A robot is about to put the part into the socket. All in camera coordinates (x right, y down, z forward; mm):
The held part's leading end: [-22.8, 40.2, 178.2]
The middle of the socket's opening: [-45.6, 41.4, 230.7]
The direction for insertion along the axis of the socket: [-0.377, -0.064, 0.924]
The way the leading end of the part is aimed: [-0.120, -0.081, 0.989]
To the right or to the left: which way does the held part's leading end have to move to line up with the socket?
Left

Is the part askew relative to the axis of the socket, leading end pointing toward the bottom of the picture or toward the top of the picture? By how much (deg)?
0.7 deg up

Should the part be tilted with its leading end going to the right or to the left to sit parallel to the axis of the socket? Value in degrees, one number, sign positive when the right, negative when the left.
-15.3

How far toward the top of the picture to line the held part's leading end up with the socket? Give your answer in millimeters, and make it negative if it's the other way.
-5
